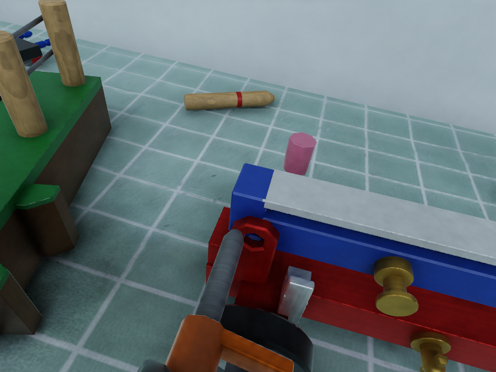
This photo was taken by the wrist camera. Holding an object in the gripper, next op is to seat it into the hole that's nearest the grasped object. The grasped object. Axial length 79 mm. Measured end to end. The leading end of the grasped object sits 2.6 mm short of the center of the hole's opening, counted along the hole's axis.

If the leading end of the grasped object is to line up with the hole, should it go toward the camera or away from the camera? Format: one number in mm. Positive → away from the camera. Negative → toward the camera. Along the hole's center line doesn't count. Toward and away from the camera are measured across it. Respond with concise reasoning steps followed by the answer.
Leading end at (236, 232), hole at (253, 242)
Gap along the axis ≈ 2.6 mm
Pushed straight in, it lands at (238, 227)
Its miss has a component of 9.5 px toward the camera
Scale that way ≈ 1.58 px/mm
Offset = 9.5 / 1.58 = 6.0 mm
=> 6.0
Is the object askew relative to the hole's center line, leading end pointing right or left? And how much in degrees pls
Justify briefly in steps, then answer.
Leading end at (236, 232)
30 mm back along its center line: (212, 303)
If it were straight, that would be at (211, 303)
The difference has a component of 1.3 px right
At about 3.17 px/mm, that's 1.3 / 3.17 = 0.4 mm
Its back end leans asin(0.4 / 30) = 1° that way, so its leading end points left
=> Left, 1°
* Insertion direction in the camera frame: [0.24, -0.64, 0.73]
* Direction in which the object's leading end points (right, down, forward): [0.23, -0.64, 0.74]
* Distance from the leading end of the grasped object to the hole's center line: 9.5 mm
